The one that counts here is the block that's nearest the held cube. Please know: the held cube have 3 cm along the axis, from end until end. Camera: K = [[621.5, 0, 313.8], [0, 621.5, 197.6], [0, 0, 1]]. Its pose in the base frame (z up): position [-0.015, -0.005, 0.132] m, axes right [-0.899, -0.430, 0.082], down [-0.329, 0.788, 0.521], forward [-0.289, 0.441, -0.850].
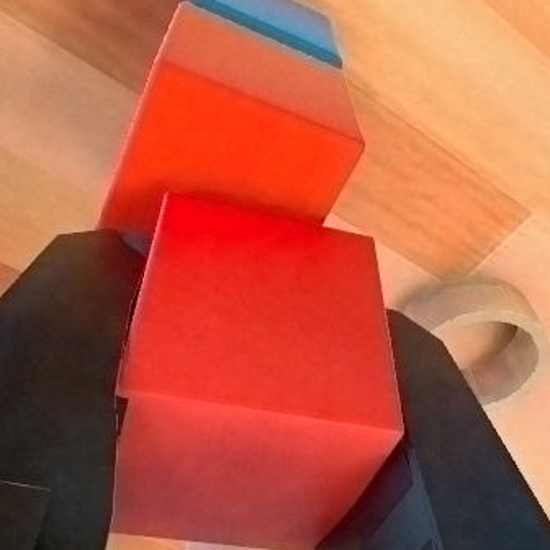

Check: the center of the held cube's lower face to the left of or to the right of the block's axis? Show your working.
Leading end at (248, 286), block at (187, 278)
Gap along the axis ≈ 1.8 mm
Pushed straight on, it lands at (248, 279)
Its miss has a component of 60.9 px right
Scale that way ≈ 6.72 px/mm
Offset = 60.9 / 6.72 = 9.1 mm
So: Right

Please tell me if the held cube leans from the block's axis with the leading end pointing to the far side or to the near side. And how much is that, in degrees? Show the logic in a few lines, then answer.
If it were straight, the held cube would be seen about 39° from end-on
It's seen about 46° from end-on
Its tail end leans 46 - 39 = 7° to the far side, so its leading end points to the near side
So: 7 deg to the near side

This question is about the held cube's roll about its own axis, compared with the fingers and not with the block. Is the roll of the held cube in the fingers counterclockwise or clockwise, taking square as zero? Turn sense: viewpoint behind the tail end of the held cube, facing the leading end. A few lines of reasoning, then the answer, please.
Across its leading end, its midline runs from (149, 267) to (341, 304)
Square in the fingers, that would run from (151, 259) to (337, 311)
So it's rolled about 6° counterclockwise
So: Counterclockwise

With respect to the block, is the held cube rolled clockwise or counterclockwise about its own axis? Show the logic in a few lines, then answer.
Across its leading end, its midline runs from (149, 267) to (341, 304)
Matched to the block, that would run from (152, 257) to (335, 313)
So it's rolled about 8° counterclockwise
So: Counterclockwise

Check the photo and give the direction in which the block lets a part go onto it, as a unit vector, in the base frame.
[0.00, 0.00, -1.00]

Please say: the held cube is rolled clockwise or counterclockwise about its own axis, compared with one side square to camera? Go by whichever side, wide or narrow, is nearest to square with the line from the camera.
Clockwise

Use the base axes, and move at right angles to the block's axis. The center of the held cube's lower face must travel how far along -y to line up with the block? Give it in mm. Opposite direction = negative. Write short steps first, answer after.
Move right ≈ -9.1 mm, along [-0.95, -0.30, 0.00]
Move to the far side ≈ 0.5 mm, along [-0.30, 0.95, 0.00]
y: -9.1 × -0.3 + 0.5 × 0.95 = 3.2 mm
So: -3.2

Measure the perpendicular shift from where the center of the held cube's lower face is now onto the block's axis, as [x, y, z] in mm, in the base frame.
[8.5, 3.2, 0.0]

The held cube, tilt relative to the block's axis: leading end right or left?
Right

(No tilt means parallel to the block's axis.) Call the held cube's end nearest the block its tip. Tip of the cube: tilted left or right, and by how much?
Right by 2°
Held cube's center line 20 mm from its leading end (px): (240, 403)
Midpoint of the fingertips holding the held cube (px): (238, 334)
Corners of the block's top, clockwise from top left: (154, 58), (370, 145), (210, 427), (37, 386)
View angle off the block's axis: 39 deg
